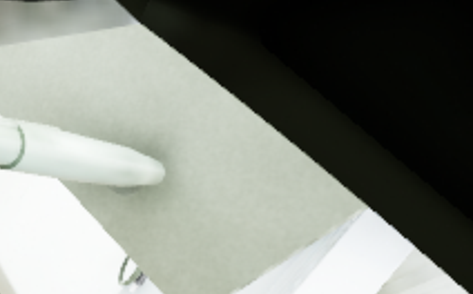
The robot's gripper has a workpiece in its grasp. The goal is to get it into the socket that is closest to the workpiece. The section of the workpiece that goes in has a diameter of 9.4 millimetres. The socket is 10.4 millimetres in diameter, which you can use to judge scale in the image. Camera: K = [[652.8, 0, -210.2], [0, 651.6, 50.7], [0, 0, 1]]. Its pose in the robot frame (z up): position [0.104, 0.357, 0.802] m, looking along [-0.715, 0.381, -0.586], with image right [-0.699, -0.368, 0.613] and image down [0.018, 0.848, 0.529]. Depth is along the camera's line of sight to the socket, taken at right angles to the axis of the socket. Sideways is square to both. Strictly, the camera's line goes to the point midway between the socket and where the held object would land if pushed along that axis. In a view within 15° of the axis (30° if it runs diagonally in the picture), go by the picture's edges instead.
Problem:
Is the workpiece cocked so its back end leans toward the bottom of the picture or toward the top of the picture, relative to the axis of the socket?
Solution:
Up
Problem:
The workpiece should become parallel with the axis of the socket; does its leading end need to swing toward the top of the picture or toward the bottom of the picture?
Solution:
Up
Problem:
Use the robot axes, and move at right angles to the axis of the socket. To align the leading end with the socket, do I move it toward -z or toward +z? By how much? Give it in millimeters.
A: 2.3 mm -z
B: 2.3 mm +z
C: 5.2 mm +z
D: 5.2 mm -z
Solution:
D
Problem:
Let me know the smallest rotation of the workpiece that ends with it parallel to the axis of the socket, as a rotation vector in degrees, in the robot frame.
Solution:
[0, -21, 2]
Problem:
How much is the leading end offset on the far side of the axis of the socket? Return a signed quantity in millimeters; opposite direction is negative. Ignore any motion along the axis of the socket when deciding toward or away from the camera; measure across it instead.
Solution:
-7.1
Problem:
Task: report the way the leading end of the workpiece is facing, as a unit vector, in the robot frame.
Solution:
[-0.93, 0.03, 0.35]
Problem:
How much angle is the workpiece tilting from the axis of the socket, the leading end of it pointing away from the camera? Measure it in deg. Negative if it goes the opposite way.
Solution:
-7.3
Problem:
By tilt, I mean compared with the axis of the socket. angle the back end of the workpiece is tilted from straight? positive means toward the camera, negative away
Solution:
-7.3°
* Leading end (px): (152, 172)
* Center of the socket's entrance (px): (122, 174)
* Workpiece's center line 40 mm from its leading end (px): (40, 151)
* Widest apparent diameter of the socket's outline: 46 px
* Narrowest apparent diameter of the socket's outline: 39 px
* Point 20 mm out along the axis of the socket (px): (93, 187)
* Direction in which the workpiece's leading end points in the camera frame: [0.86, 0.20, 0.47]
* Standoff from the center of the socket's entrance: 1.9 mm
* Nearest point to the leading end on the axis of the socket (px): (120, 175)
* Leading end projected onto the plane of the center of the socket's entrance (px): (154, 170)
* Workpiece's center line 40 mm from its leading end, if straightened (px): (91, 202)
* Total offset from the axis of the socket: 7.5 mm
